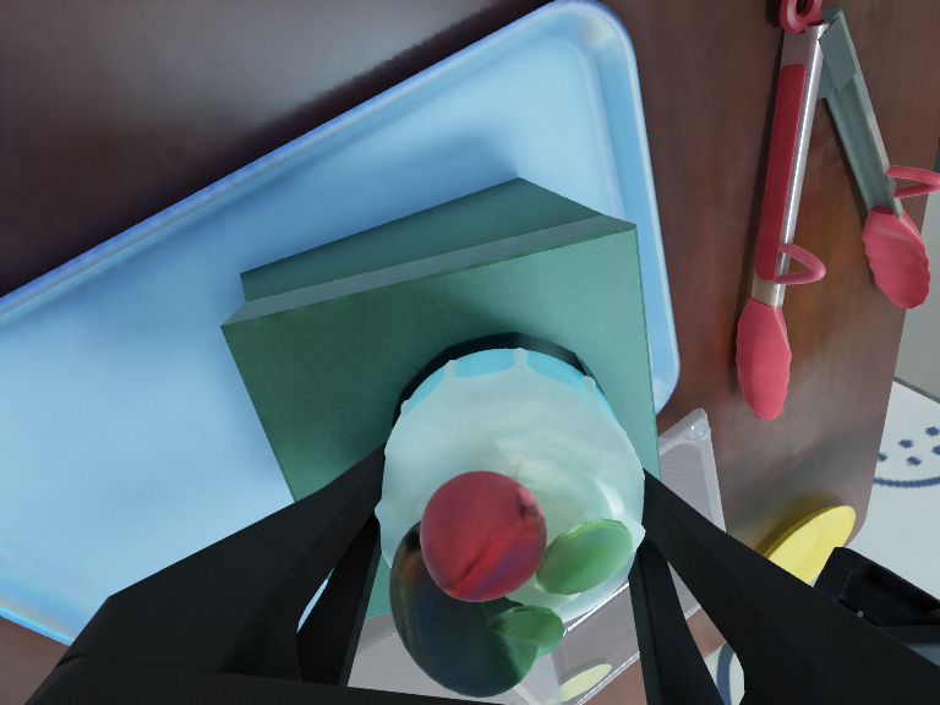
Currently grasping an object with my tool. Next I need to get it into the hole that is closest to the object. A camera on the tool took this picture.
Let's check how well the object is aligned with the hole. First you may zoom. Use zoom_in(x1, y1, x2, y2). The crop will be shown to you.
zoom_in(160, 220, 640, 700)
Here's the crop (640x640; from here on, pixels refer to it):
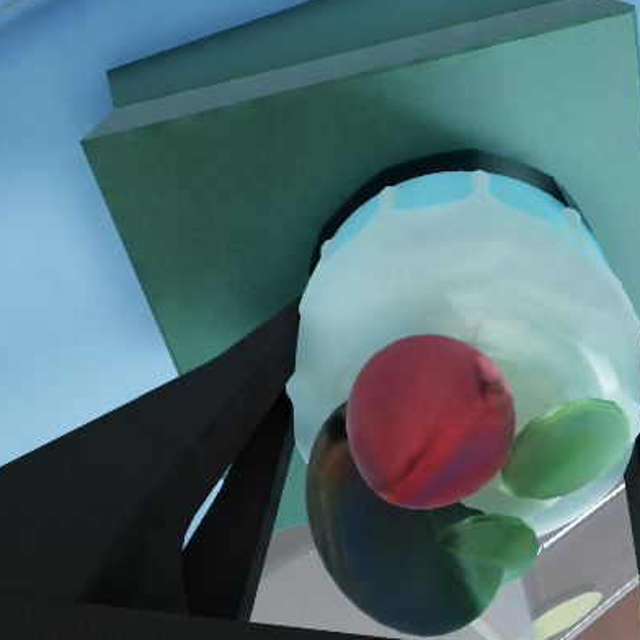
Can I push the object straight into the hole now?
Not yet. Tilt the object's back end 9° right and 4° away from the camera, pivoting on its leading end. Then push it straight in.
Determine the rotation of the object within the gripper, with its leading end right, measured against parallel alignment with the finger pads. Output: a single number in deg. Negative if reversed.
-1
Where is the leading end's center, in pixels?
[462, 312]
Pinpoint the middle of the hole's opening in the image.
[455, 290]
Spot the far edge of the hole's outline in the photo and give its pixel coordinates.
[494, 404]
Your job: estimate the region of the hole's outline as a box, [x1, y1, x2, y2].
[304, 150, 597, 410]
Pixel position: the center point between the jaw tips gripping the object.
[466, 339]
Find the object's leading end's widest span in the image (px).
302 px
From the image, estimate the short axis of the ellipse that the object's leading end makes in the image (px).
263 px
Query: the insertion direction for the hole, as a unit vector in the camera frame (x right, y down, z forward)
[-0.12, -0.35, 0.93]
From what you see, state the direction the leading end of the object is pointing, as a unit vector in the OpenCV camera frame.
[0.06, -0.33, 0.94]
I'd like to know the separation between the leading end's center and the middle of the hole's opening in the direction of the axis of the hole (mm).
9 mm
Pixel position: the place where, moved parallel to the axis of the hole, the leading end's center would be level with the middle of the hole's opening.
[455, 292]
